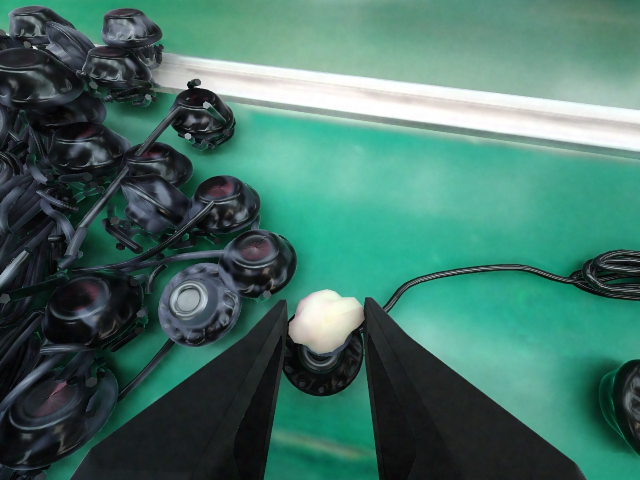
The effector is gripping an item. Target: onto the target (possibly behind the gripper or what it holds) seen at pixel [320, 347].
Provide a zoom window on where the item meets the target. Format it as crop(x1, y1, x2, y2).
crop(250, 230, 410, 390)
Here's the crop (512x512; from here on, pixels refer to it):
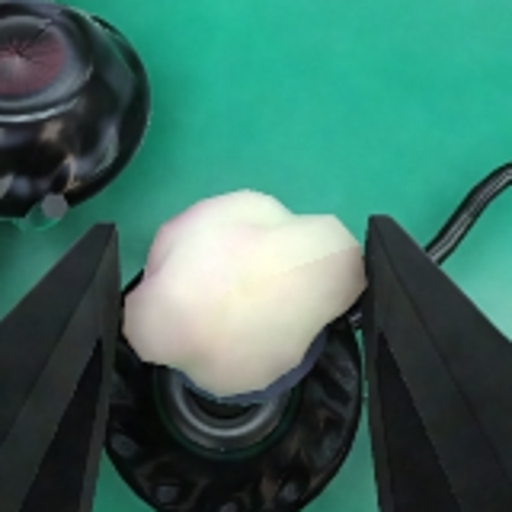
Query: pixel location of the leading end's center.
x=239, y=306
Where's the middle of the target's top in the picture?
x=225, y=377
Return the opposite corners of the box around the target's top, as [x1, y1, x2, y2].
[157, 305, 293, 452]
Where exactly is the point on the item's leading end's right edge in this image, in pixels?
x=330, y=306
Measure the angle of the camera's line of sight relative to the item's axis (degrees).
4
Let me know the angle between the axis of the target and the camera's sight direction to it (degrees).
1
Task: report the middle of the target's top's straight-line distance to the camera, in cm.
12.5 cm
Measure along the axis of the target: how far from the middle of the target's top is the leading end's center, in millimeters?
Hard to tell from nearly end-on: roughly 0 to 4 mm. A look from the side would settle it.
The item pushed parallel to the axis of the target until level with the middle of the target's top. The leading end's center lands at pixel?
x=239, y=307
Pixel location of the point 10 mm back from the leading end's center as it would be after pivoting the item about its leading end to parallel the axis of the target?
x=239, y=300
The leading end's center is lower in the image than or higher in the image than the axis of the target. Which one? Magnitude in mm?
9.1 mm higher
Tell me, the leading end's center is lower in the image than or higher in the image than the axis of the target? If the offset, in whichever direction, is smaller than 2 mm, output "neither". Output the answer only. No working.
Higher
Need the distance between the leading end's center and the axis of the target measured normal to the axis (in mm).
9.3
